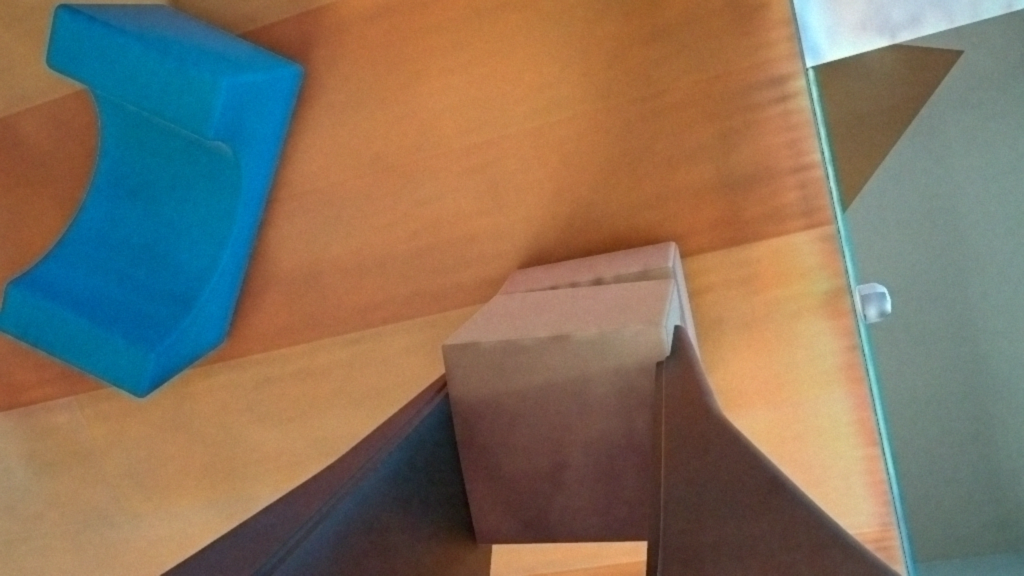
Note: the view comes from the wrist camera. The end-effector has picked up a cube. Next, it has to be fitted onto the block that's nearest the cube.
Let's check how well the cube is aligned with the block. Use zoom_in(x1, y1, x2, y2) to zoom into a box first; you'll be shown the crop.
zoom_in(380, 180, 770, 570)
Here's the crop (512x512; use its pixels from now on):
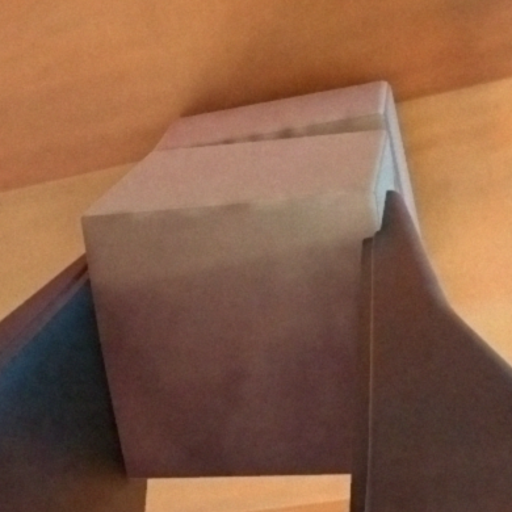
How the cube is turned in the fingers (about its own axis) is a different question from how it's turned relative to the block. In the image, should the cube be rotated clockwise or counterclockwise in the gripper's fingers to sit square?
counterclockwise
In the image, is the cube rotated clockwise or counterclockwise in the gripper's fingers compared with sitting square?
clockwise
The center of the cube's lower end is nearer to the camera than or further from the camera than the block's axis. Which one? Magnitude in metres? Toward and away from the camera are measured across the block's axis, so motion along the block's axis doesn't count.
0.000 m
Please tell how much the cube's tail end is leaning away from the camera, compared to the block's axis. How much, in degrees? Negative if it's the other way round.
-5.4
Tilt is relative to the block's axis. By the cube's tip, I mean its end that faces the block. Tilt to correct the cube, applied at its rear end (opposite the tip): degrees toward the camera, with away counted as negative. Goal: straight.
-5.4°
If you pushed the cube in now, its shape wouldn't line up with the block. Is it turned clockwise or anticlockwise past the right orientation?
It's turned clockwise past it.
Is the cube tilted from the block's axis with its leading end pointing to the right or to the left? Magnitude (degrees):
Right, 2.2°
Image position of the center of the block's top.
[287, 240]
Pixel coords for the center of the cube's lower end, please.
[280, 254]
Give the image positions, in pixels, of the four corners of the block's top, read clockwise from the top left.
[144, 152], [387, 109], [431, 328], [198, 357]
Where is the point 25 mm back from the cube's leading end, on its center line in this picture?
[248, 327]
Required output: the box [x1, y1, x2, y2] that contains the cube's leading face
[148, 128, 413, 369]
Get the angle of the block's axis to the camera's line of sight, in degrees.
23.8°
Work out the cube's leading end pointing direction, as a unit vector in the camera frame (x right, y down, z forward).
[0.22, -0.21, 0.95]
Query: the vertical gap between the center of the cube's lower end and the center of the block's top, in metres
0.004 m
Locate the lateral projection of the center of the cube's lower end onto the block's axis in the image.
[283, 253]
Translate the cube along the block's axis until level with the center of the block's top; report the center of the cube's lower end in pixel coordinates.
[283, 241]
